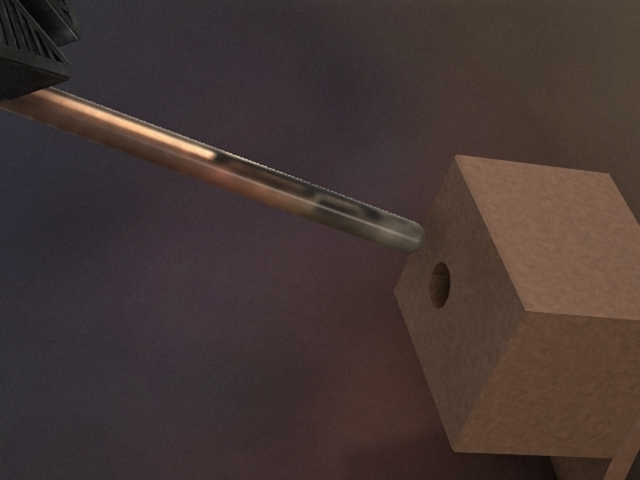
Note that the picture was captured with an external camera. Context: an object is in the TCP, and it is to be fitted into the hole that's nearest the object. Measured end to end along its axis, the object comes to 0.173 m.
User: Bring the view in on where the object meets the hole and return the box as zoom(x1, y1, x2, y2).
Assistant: zoom(270, 150, 520, 400)
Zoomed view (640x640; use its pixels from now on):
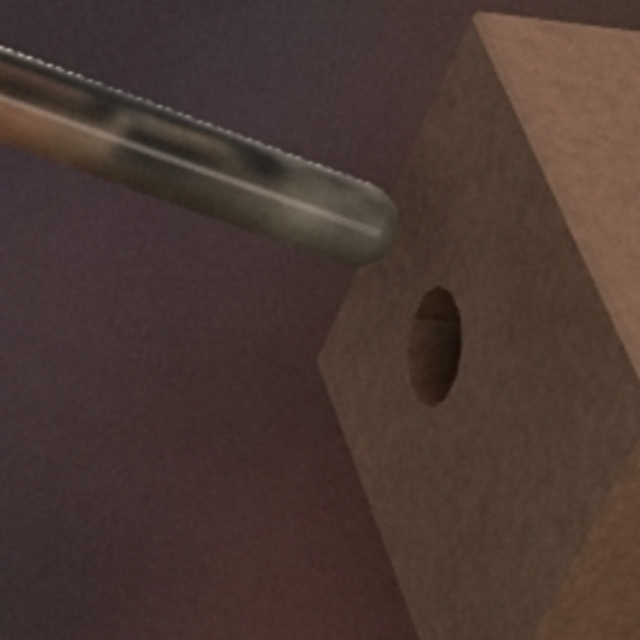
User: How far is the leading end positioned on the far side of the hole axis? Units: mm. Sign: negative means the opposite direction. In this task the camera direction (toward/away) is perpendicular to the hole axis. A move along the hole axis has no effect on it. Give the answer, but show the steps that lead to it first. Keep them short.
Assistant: Leading end at [381, 234], hole at [434, 346]
Gap along the axis ≈ 9.3 mm
Pushed straight in, it lands at [476, 243]
Its miss has a component of 32.5 px toward the camera
Scale that way ≈ 4.94 px/mm
Offset = 32.5 / 4.94 = 6.6 mm
Final answer: -6.6
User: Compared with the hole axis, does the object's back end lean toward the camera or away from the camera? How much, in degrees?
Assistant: Toward, 2 deg
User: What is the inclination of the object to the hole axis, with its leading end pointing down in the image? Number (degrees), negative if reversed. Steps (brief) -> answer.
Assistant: Leading end at [381, 234]
30 mm back along its center line: [80, 124]
If it were straight, that would be at [61, 202]
The difference has a component of 79.5 px up in the image
At about 11.8 px/mm, that's 79.5 / 11.8 = 6.7 mm
Its back end leans asin(6.7 / 30) = 13° that way, so its leading end points down in the image
Final answer: 13
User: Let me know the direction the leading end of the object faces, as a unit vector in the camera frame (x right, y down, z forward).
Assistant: [0.88, 0.31, 0.37]
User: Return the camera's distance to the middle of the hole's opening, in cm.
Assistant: 32.1 cm
